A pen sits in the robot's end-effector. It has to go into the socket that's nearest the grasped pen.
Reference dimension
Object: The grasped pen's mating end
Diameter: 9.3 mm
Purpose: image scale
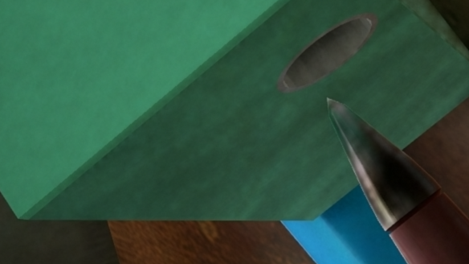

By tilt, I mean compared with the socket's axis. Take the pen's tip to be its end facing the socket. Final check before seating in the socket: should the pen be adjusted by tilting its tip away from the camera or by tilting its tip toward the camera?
It should be adjusted by tilting its tip 6.8° away from the camera.

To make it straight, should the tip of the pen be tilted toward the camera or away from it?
The tip should be tilted 6.8° away from the camera.

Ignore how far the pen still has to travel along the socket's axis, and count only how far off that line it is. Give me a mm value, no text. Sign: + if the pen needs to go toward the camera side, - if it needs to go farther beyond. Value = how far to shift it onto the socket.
4.6

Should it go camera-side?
Yes.

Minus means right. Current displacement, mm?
3.1 mm

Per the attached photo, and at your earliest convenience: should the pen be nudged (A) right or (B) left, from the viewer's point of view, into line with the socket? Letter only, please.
A

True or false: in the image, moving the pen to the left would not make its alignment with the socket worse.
False
